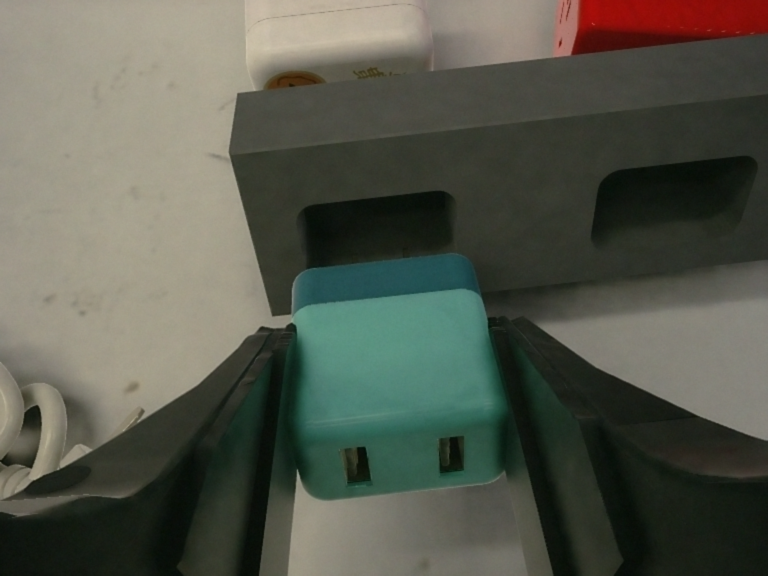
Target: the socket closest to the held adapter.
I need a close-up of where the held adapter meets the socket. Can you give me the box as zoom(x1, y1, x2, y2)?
zoom(180, 100, 600, 520)
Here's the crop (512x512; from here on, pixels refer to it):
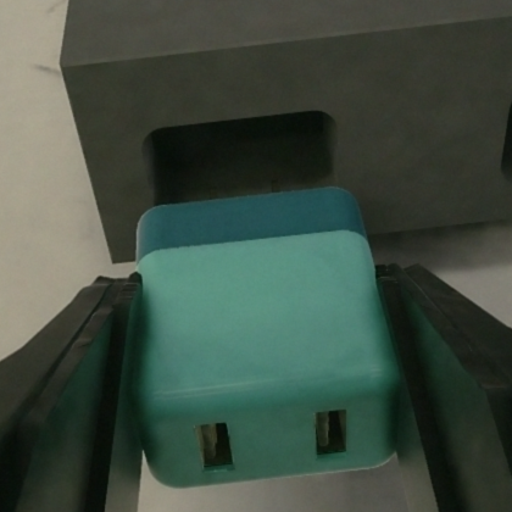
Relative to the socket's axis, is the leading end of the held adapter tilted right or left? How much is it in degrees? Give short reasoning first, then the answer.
Leading end at (244, 190)
50 mm back along its center line: (265, 381)
If it were straight, that would be at (268, 383)
The difference has a component of 2.8 px left
At about 6.06 px/mm, that's 2.8 / 6.06 = 0.5 mm
Its back end leans asin(0.5 / 50) = 1° that way, so its leading end points right
Final answer: right, 1°
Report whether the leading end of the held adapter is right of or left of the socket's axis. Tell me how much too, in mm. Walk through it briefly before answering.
Leading end at (244, 190), socket at (242, 169)
Gap along the axis ≈ 12.1 mm
Pushed straight in, it lands at (240, 154)
Its miss has a component of 0.7 px left
Scale that way ≈ 4.54 px/mm
Offset = 0.7 / 4.54 = 0.2 mm
Final answer: left, 0.2 mm
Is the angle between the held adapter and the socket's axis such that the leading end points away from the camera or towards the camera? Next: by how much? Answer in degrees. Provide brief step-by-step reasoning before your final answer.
Leading end at (244, 190)
50 mm back along its center line: (265, 381)
If it were straight, that would be at (268, 383)
The difference has a component of 1.6 px towards the camera
At about 3.73 px/mm, that's 1.6 / 3.73 = 0.4 mm
Its back end leans asin(0.4 / 50) = 0° that way
Final answer: 0°
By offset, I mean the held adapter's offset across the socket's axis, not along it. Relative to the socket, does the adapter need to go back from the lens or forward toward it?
Back from the lens, 4.2 mm.
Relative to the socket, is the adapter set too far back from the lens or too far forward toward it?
Too far forward toward the lens, 4.2 mm.
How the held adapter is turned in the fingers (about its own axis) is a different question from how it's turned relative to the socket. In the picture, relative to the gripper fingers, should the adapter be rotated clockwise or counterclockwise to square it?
It should be rotated clockwise.
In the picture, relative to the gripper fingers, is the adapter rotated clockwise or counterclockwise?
It's rotated counterclockwise.
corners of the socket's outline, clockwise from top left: (137, 130), (337, 107), (338, 204), (157, 225)
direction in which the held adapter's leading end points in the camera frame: [-0.07, -0.67, 0.74]
